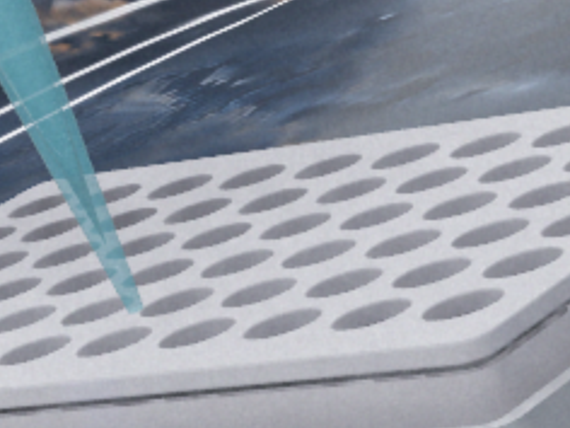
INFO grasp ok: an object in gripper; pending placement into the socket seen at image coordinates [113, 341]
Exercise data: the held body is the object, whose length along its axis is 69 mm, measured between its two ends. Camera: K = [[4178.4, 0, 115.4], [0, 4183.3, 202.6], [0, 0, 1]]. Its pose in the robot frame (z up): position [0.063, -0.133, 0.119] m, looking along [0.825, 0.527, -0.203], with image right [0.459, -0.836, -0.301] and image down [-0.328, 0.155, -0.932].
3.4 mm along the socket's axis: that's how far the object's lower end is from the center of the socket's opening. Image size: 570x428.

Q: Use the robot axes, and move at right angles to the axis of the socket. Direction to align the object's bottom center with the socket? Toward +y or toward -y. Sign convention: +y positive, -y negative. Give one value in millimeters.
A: 4.9
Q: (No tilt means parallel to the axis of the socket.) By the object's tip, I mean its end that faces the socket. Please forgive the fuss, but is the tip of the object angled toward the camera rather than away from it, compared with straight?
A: No
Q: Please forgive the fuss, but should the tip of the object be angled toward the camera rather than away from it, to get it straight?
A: Yes
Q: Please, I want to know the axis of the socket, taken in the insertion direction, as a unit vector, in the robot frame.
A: [0.00, 0.00, -1.00]
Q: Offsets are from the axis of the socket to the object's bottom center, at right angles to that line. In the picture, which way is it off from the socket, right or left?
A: right
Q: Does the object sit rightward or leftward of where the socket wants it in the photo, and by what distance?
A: Rightward, 3.0 mm
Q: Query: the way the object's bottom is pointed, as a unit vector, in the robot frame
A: [0.19, 0.00, -0.98]
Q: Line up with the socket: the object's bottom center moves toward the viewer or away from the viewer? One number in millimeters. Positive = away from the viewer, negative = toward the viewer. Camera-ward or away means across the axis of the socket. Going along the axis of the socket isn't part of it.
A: 4.5
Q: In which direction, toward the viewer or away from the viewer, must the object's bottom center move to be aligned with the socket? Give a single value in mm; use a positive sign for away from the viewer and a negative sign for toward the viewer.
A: 4.5
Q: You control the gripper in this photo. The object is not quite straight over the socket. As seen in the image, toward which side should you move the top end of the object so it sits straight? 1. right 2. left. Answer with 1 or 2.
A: 1
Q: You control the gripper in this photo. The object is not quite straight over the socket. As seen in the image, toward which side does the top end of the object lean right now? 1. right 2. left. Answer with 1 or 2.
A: 2
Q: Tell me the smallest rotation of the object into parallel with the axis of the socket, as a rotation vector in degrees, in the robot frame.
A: [0, 11, 0]
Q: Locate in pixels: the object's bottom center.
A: (135, 309)
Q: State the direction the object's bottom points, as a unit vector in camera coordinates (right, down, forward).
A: [0.39, 0.85, 0.35]
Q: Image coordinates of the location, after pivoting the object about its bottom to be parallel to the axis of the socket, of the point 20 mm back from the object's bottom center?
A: (72, 114)
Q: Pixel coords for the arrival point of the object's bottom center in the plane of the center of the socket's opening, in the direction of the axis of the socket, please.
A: (146, 342)
